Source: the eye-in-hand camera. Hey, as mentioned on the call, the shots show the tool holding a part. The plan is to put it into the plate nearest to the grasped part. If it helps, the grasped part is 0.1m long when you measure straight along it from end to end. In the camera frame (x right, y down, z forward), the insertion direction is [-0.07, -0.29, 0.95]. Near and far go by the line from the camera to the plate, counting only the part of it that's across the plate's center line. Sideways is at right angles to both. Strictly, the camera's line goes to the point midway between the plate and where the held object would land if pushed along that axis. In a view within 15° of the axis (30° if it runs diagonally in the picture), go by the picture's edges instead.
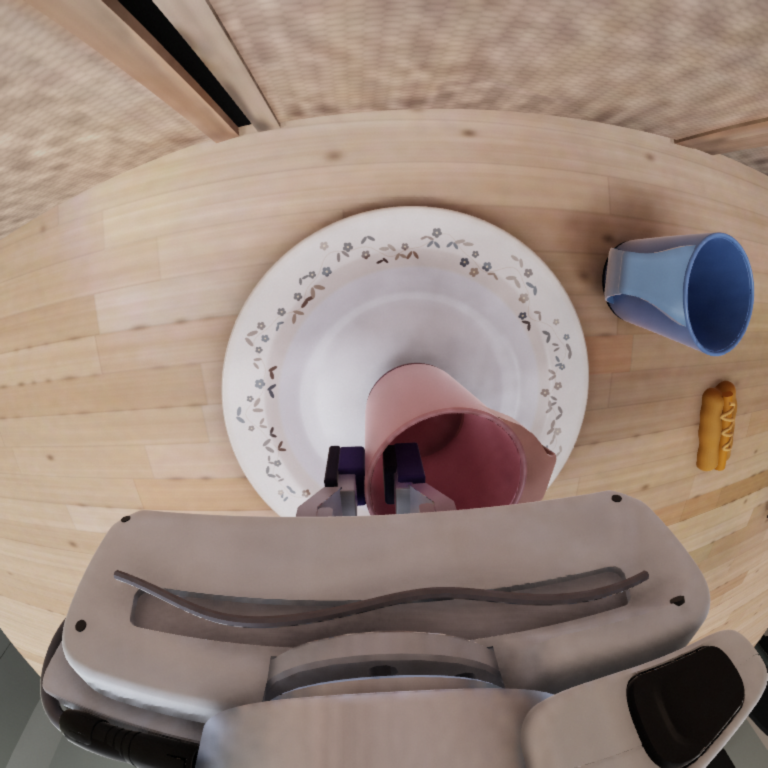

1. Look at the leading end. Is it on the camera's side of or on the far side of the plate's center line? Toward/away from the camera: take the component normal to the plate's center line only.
Camera's side
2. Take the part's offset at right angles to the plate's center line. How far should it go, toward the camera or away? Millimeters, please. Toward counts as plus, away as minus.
-2.9 mm
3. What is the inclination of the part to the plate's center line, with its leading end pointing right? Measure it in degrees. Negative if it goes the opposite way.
-1
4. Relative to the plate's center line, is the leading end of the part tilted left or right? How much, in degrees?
Left, 1°
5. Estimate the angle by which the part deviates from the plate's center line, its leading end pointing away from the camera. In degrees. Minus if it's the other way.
0
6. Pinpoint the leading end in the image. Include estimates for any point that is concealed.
[414, 410]
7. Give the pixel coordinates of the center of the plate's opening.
[415, 410]
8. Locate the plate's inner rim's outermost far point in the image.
[466, 543]
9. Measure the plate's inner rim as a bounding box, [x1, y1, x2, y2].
[227, 213, 583, 554]
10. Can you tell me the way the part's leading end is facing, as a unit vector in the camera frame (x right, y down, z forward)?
[-0.08, -0.28, 0.96]
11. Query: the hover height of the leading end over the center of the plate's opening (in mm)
6.4 mm
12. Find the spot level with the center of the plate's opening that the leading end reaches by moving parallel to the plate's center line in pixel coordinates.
[413, 407]
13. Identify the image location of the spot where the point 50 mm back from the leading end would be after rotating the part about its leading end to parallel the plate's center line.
[427, 442]
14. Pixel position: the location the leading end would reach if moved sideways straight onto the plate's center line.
[416, 413]
